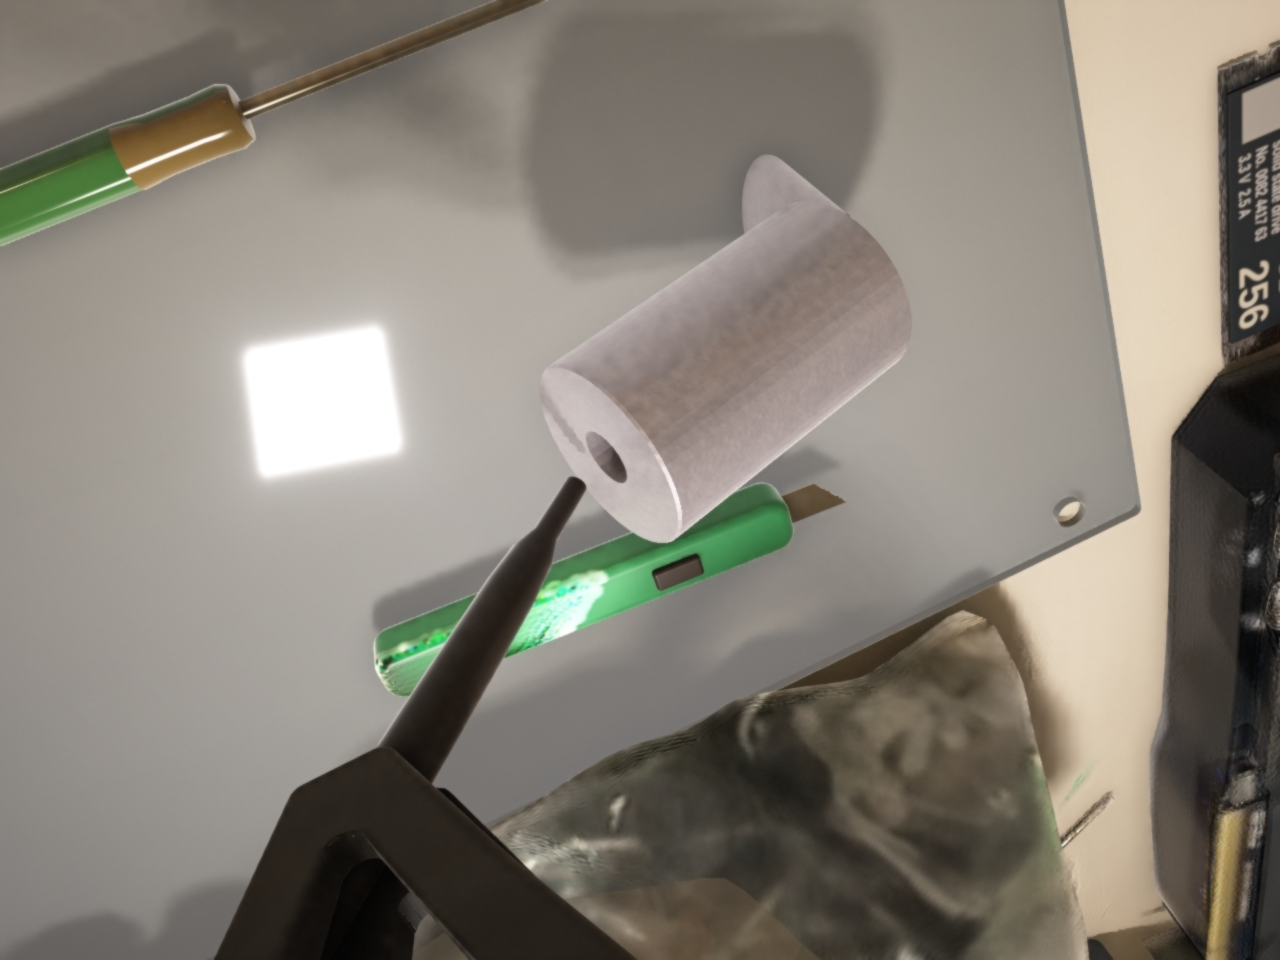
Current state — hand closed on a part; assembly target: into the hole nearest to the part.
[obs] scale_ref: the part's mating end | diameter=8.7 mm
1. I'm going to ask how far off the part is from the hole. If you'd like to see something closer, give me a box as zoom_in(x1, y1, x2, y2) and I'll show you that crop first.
zoom_in(430, 330, 720, 620)
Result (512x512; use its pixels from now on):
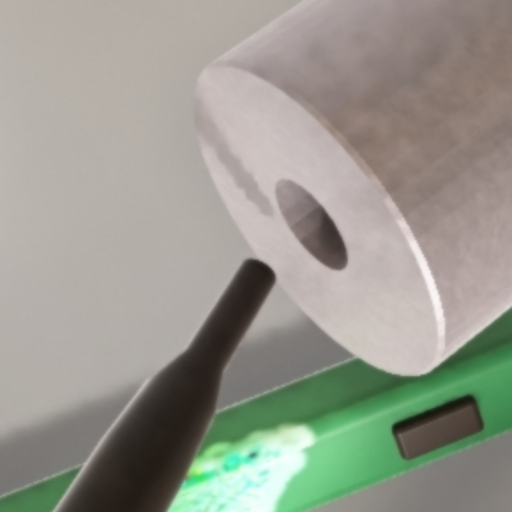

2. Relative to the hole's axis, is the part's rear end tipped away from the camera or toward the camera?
toward

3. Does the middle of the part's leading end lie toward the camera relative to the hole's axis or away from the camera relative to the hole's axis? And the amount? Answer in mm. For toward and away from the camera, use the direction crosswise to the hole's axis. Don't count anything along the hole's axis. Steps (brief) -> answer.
Leading end at [257, 273], hole at [311, 225]
Gap along the axis ≈ 5.5 mm
Pushed straight in, it lands at [300, 242]
Its miss has a component of 19.2 px away from the camera
Scale that way ≈ 3.65 px/mm
Offset = 19.2 / 3.65 = 5.3 mm
=> away, 5.3 mm

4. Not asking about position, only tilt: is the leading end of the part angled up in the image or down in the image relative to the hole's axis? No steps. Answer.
up

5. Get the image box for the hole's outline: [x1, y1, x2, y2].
[275, 178, 347, 270]

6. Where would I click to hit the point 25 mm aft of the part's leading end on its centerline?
[145, 456]

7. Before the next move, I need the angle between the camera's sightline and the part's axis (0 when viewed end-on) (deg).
50°

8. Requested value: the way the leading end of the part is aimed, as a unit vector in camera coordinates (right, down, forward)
[0.37, -0.65, 0.66]

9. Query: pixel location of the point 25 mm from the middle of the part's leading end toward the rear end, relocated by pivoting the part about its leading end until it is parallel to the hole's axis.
[54, 423]
